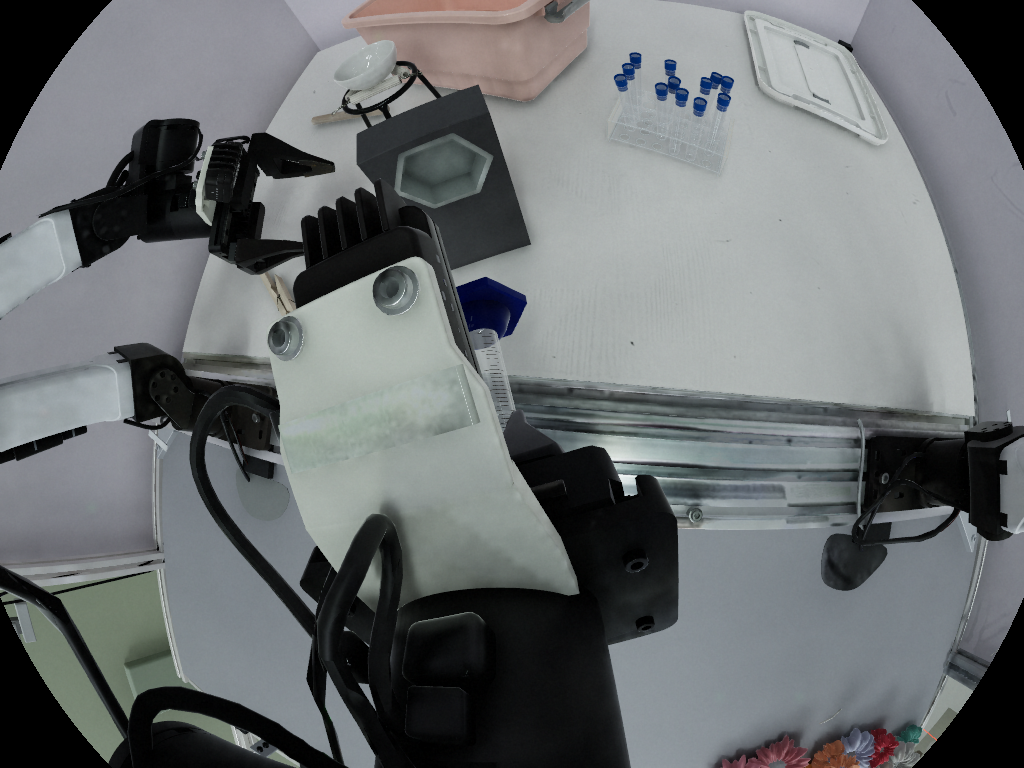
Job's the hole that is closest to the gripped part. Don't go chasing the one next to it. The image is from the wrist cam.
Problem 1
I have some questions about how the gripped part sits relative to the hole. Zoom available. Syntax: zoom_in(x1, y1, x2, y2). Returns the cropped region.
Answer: zoom_in(260, 130, 620, 490)
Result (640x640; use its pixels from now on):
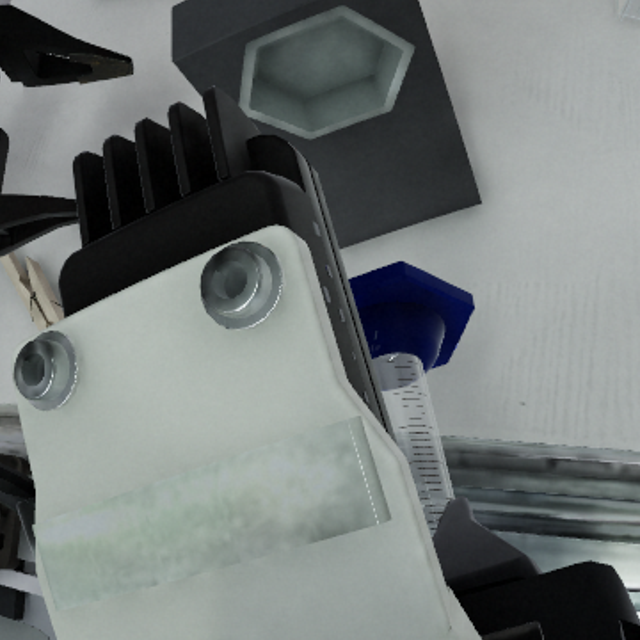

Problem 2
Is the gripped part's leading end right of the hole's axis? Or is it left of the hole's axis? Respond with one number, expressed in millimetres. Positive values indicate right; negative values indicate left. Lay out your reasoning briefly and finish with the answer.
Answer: Leading end at (380, 325), hole at (324, 78)
Gap along the axis ≈ 109.3 mm
Pushed straight in, it lands at (325, 77)
Its miss has a component of 1.2 px right
Scale that way ≈ 2.62 px/mm
Offset = 1.2 / 2.62 = 0.5 mm
Final answer: +0.5

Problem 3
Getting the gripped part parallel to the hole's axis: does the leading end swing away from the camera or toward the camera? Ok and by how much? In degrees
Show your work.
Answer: If it were straight, the gripped part would be seen about 66° from end-on
It's seen about 54° from end-on
Its rear end leans 66 - 54 = 12° toward the camera, so its leading end points away from the camera
Final answer: 12° toward
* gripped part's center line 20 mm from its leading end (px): (392, 379)
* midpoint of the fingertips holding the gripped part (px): (429, 532)
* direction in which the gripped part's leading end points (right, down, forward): [-0.22, -0.89, 0.40]
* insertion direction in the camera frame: [-0.24, -0.95, 0.21]
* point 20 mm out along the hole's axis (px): (332, 114)
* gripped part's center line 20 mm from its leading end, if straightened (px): (394, 384)
